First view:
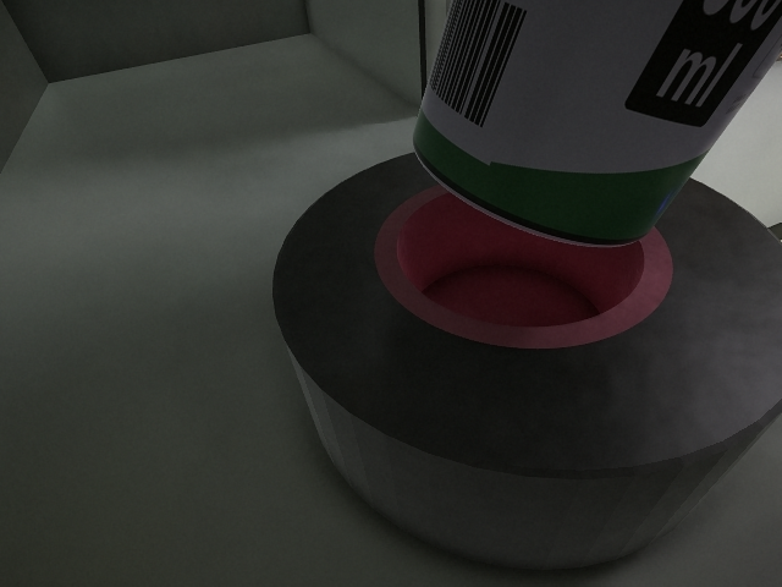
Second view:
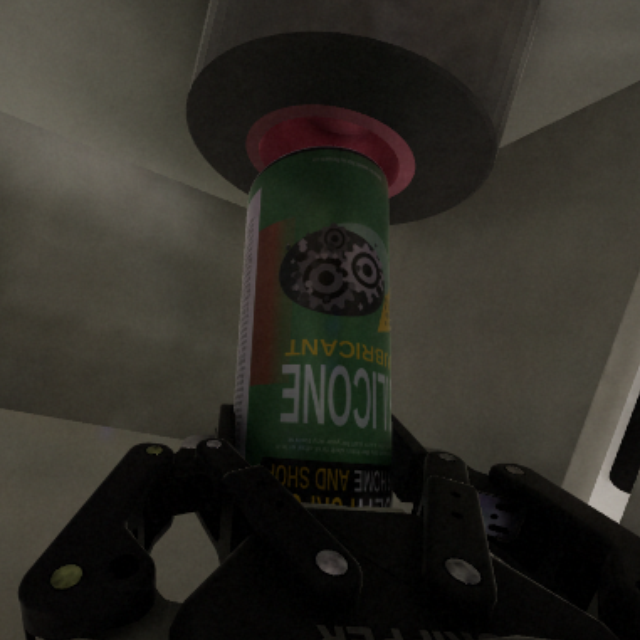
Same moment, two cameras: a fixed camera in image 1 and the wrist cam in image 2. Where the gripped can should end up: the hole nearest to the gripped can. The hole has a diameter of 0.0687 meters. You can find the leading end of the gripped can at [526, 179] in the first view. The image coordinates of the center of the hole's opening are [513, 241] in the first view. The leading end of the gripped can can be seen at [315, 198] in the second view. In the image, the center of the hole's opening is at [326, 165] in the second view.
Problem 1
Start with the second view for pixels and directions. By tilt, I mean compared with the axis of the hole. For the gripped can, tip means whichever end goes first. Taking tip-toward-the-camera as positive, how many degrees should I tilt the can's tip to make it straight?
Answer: 15 degrees
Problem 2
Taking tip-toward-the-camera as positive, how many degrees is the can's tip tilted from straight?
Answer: -15 degrees
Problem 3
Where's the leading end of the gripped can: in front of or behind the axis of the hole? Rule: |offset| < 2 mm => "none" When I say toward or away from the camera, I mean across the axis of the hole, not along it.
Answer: In front
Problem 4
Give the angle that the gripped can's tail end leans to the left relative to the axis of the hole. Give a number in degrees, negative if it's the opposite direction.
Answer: -12
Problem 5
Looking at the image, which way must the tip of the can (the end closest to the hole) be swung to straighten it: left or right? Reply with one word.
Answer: right
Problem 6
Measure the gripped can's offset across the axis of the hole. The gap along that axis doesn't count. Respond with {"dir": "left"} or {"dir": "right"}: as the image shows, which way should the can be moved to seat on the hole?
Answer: {"dir": "right"}
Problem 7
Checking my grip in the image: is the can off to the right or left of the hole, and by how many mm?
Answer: Left, 0.8 mm
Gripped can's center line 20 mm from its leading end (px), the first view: [562, 105]
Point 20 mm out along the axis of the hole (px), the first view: [521, 178]
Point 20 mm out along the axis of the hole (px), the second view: [315, 206]
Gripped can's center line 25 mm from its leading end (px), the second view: [314, 245]
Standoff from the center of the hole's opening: 17.9 mm
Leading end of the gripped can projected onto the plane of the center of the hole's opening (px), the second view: [325, 161]
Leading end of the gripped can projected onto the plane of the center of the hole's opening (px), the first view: [519, 234]
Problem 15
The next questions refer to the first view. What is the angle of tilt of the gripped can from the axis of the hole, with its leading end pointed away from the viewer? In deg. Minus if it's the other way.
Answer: -7
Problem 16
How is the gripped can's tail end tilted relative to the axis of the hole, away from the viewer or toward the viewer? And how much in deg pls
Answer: 7° away
